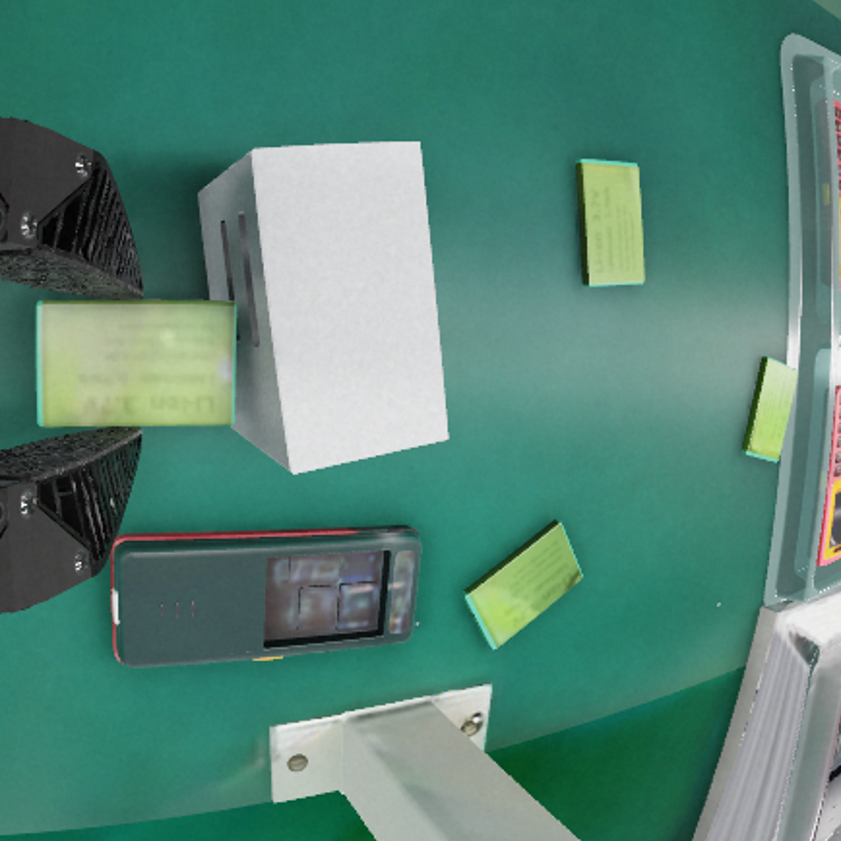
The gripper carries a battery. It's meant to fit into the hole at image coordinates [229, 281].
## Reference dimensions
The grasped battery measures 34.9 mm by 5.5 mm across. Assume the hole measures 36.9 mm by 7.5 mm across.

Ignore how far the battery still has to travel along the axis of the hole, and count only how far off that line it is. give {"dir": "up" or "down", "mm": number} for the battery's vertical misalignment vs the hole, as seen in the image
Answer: {"dir": "down", "mm": 23.6}
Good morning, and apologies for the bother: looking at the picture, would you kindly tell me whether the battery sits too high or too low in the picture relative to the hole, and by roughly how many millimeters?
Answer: Too low, by 23.6 mm
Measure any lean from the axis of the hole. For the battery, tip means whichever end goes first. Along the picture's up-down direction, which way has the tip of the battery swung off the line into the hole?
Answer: Downward
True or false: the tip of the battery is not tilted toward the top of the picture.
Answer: True
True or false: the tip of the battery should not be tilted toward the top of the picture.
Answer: False
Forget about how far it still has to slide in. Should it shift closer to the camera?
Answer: No
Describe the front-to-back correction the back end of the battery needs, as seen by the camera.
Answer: Leaning toward the camera
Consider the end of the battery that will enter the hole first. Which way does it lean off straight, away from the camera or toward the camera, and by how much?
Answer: Toward the camera, 7°
